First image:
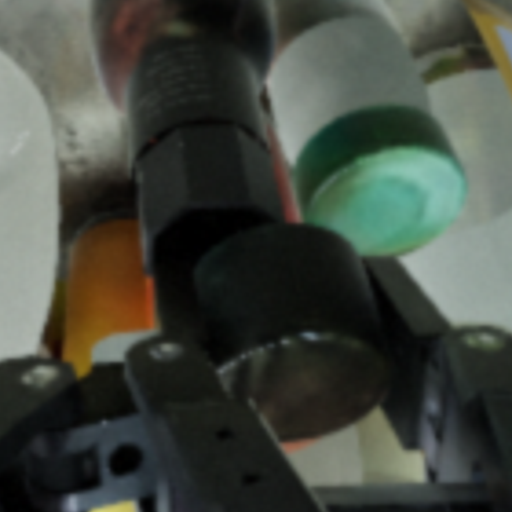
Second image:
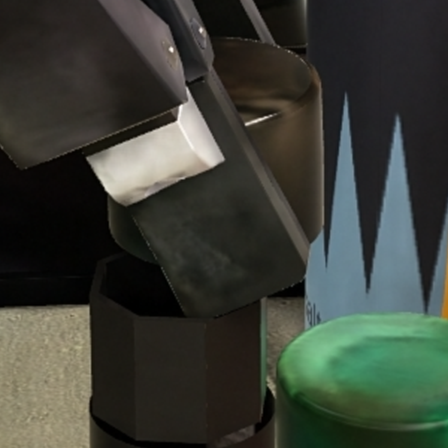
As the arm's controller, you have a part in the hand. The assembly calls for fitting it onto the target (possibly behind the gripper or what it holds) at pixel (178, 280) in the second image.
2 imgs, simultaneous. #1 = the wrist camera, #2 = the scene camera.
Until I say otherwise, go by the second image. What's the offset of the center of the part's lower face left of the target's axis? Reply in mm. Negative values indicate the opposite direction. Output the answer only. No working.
-6

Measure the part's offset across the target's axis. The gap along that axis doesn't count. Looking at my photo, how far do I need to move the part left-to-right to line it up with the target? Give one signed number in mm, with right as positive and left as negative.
-6 mm

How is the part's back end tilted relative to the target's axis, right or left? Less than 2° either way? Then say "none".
none

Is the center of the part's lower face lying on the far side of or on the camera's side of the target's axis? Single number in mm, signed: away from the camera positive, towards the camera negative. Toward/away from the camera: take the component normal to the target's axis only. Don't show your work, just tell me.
11

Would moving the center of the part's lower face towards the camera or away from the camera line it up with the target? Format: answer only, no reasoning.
Towards
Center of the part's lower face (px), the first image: [273, 285]
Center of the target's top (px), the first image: [214, 252]
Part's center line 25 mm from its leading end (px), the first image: [296, 392]
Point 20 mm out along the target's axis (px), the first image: [227, 335]
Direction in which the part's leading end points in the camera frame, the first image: [-0.03, -0.75, 0.67]
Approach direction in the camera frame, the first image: [-0.04, -0.76, 0.65]
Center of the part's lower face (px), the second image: [216, 223]
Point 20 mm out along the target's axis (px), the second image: [176, 167]
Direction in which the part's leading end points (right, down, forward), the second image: [0.03, 0.88, 0.47]
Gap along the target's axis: 5 mm
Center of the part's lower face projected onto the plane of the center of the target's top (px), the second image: [216, 248]
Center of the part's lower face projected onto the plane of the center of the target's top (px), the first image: [269, 268]

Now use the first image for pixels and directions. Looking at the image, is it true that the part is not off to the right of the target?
No

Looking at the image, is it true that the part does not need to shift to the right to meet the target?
Yes
